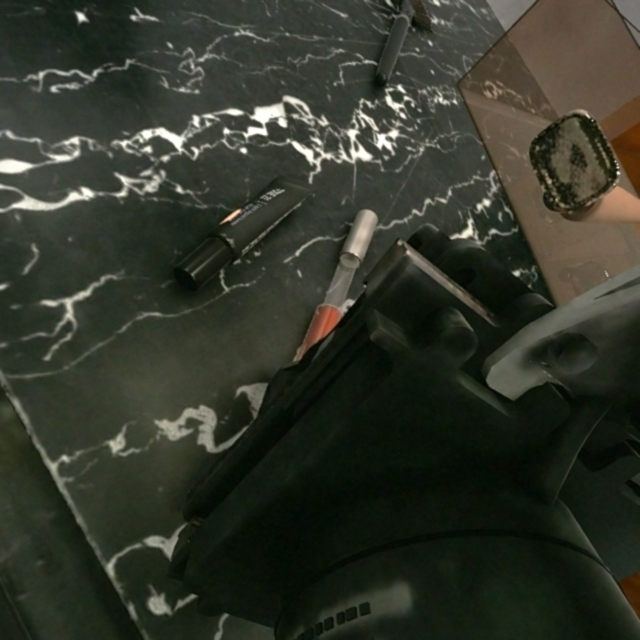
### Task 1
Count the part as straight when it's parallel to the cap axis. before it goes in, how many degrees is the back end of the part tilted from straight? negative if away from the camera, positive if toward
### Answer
+3°
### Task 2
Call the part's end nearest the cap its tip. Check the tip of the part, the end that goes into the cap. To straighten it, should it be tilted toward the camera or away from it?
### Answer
Toward the camera
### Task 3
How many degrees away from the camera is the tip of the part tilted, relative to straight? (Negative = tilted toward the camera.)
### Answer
3°
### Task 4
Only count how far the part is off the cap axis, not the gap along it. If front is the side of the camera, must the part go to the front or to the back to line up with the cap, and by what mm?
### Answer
To the front, 2.5 mm.
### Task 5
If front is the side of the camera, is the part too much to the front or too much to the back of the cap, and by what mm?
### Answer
Too much to the back, 2.5 mm.
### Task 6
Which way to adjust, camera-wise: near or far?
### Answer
Near.
